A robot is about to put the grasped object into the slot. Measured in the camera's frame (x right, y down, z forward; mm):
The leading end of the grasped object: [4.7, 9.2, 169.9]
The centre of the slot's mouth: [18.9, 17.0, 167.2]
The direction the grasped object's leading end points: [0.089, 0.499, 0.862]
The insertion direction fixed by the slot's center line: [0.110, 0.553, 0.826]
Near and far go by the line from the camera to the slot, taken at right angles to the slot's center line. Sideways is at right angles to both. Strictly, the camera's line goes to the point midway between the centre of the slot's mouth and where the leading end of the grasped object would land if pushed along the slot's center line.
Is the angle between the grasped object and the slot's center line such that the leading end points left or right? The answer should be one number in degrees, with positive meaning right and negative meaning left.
-1

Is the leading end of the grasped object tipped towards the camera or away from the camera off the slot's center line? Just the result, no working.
away

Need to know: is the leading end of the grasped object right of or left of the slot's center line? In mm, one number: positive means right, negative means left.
-13.4

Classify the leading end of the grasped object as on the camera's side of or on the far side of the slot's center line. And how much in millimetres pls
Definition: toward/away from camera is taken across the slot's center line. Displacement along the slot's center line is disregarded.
8.8 mm to the far side
